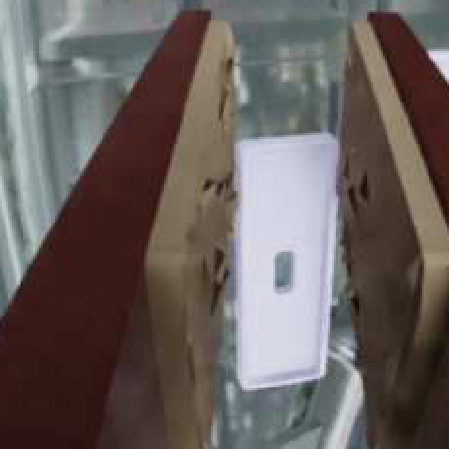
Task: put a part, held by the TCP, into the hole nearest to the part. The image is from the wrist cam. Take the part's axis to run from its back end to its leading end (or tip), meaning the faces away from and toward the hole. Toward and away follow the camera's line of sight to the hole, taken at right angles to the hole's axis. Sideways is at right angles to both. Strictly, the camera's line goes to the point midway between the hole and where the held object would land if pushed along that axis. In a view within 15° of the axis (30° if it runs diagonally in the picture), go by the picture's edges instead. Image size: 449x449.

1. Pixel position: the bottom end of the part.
(281, 266)
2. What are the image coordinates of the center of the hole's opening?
(306, 212)
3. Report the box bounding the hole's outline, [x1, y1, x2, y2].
[220, 53, 381, 349]
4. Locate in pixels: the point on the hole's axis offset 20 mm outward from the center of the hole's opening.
(366, 287)
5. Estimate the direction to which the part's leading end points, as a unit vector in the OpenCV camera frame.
[-0.25, -0.26, 0.93]
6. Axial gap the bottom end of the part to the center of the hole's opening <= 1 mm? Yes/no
No
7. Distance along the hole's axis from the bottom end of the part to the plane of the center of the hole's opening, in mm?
5 mm
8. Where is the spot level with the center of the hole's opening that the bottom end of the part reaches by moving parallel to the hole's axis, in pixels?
(270, 249)
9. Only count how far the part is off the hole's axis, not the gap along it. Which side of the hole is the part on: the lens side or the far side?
the far side
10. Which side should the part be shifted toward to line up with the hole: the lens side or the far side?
the lens side
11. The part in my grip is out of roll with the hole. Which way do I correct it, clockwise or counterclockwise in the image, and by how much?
Counterclockwise, by 2°.
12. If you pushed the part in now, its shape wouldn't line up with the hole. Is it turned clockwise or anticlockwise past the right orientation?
It's turned clockwise past it.
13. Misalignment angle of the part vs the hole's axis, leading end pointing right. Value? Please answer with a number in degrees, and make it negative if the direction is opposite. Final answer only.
+1
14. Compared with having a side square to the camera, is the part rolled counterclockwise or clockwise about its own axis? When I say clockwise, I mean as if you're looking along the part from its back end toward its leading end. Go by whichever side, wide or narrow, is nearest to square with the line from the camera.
Clockwise
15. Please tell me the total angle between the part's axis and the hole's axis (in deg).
2°
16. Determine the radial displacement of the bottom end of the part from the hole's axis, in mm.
7 mm
